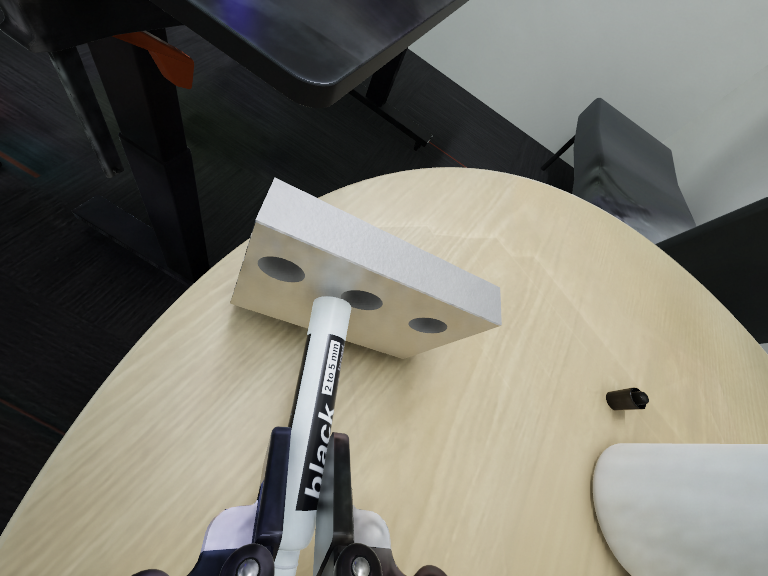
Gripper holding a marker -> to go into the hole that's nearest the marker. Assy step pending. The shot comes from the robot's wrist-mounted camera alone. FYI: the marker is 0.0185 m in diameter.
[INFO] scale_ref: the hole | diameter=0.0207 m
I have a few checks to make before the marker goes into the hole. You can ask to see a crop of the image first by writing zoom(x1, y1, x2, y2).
zoom(210, 260, 450, 500)
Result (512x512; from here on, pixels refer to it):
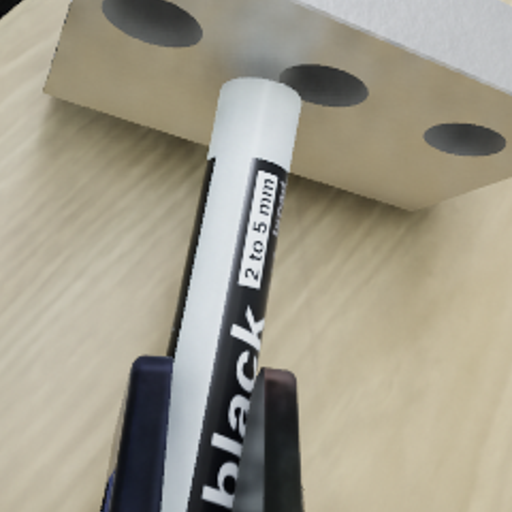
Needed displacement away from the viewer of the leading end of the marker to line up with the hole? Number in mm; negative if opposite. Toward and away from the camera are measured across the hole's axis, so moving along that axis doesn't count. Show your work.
Leading end at [261, 95], hole at [323, 86]
Gap along the axis ≈ 3.7 mm
Pushed straight in, it lands at [265, 80]
Its miss has a component of 6.7 px away from the viewer
Scale that way ≈ 1.89 px/mm
Offset = 6.7 / 1.89 = 3.5 mm
=> -3.5
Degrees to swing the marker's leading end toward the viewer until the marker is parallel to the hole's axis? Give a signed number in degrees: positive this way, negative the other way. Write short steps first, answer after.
If it were straight, the marker would be seen about 66° from end-on
It's seen about 66° from end-on
Its rear end leans 66 - 66 = 0°
=> 0
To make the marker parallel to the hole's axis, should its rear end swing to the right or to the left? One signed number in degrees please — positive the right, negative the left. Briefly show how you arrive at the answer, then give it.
Leading end at [261, 95]
50 mm back along its center line: [218, 328]
If it were straight, that would be at [203, 326]
The difference has a component of 15.0 px to the right
At about 5.25 px/mm, that's 15.0 / 5.25 = 2.9 mm
Its rear end leans asin(2.9 / 50) = 3° that way, so its leading end points to the left
=> -3
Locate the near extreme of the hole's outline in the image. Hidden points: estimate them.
[330, 66]
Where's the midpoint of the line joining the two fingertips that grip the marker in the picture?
[207, 398]
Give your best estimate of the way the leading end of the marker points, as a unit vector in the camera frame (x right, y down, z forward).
[0.09, -0.88, 0.47]
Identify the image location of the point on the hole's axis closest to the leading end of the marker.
[320, 101]
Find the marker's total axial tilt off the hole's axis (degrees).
3 degrees
